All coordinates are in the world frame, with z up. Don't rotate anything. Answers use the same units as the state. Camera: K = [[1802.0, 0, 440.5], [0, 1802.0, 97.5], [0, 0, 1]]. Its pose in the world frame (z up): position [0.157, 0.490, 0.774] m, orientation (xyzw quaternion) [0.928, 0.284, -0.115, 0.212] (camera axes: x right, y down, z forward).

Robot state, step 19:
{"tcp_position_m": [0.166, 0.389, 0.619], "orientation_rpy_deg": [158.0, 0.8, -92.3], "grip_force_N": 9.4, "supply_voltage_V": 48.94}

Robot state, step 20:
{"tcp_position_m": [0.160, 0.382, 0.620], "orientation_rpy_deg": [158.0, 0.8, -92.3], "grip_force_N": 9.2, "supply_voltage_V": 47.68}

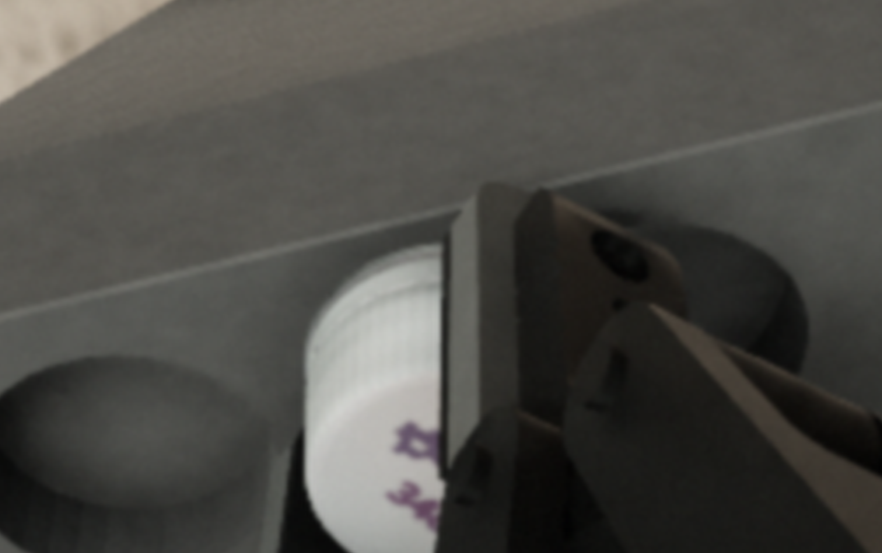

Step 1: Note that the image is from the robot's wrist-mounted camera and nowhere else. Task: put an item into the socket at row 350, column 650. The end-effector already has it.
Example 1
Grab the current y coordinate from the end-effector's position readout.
0.382 m

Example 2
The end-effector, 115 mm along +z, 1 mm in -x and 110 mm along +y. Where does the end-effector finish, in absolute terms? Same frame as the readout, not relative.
[0.159, 0.492, 0.735]

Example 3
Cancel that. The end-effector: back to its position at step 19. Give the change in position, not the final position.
[0.006, 0.007, -0.001]
